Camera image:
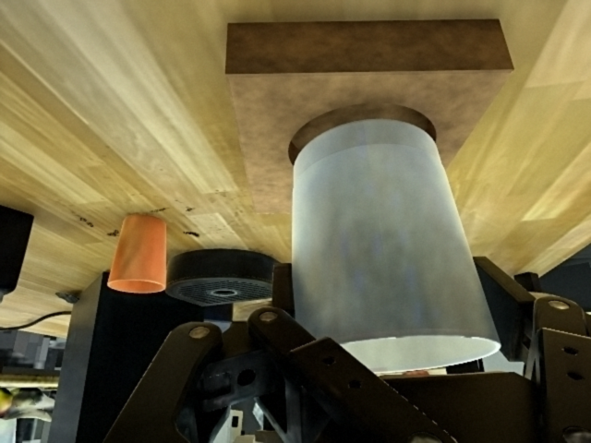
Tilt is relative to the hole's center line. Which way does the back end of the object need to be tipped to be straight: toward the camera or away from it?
The back end needs to be tipped away from the camera.
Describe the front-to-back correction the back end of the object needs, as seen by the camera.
Leaning away from the camera
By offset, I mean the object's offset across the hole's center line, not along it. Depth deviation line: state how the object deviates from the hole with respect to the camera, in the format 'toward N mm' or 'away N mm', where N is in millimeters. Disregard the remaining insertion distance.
toward 4.4 mm
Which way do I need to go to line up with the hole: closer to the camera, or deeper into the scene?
Deeper into the scene.
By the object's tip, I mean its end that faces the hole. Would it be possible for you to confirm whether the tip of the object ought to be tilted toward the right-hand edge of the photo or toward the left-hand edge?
It ought to be tilted toward the right-hand edge.
